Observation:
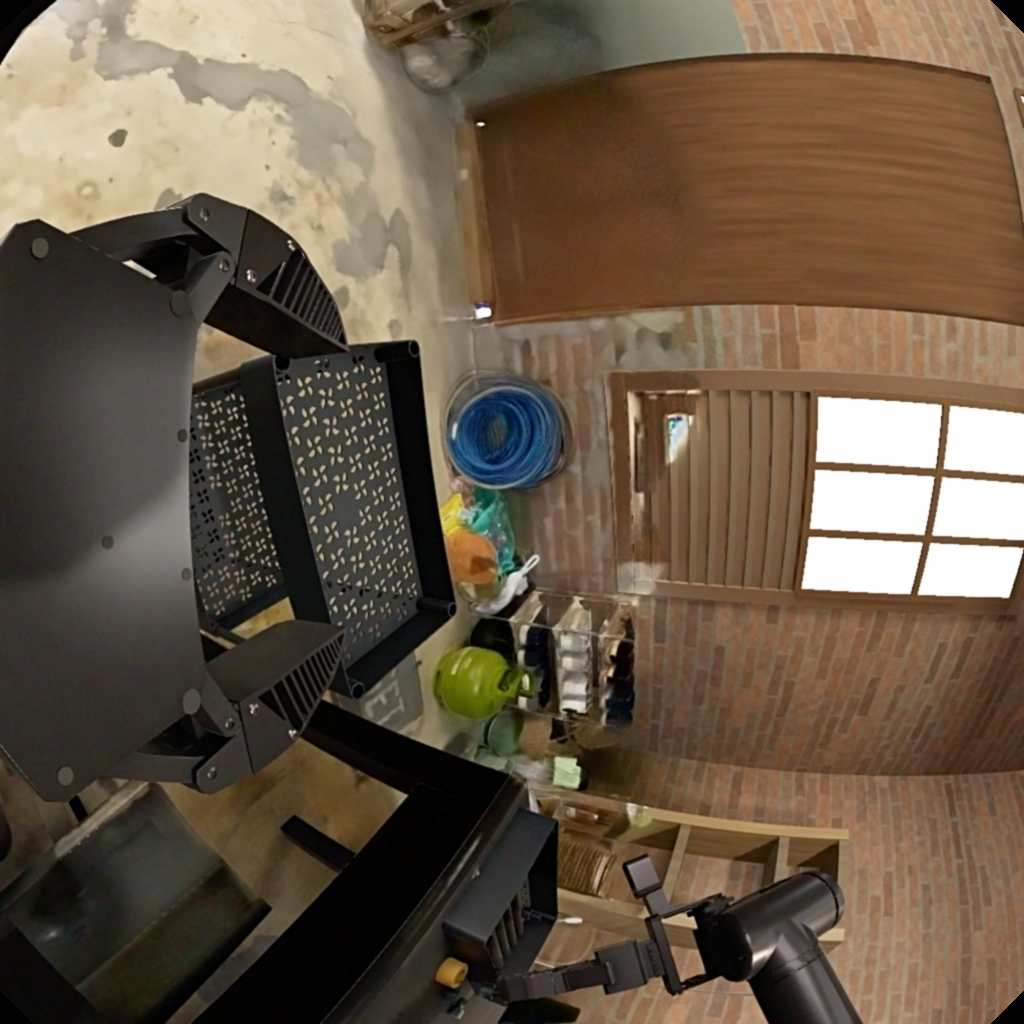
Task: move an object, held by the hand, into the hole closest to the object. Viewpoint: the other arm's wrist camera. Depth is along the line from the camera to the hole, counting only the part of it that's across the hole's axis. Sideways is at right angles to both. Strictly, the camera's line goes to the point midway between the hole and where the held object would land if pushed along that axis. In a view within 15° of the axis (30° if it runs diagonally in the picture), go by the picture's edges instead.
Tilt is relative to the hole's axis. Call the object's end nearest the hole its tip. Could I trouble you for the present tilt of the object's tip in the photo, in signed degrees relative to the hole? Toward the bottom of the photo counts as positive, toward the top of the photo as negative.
+13°
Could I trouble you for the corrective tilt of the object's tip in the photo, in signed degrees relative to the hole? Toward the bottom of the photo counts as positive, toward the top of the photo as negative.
-13°
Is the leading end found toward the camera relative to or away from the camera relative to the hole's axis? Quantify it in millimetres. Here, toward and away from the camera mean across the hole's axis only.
Hard to tell from this view: probably between 11.0 mm toward and 6.0 mm away. A closer look or another angle would help.
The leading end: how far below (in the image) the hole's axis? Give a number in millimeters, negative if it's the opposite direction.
4.4
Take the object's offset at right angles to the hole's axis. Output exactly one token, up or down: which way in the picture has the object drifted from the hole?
down
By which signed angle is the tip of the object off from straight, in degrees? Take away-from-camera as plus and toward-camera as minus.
-9°
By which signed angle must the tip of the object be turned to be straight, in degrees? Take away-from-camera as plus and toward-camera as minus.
+9°
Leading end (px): [480, 989]
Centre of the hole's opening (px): [460, 976]
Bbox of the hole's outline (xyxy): [455, 969, 465, 983]
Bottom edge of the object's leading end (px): [478, 997]
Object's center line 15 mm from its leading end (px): [494, 992]
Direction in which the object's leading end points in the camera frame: [-0.98, -0.07, 0.19]
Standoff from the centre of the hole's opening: 30.4 mm
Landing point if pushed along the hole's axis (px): [456, 978]
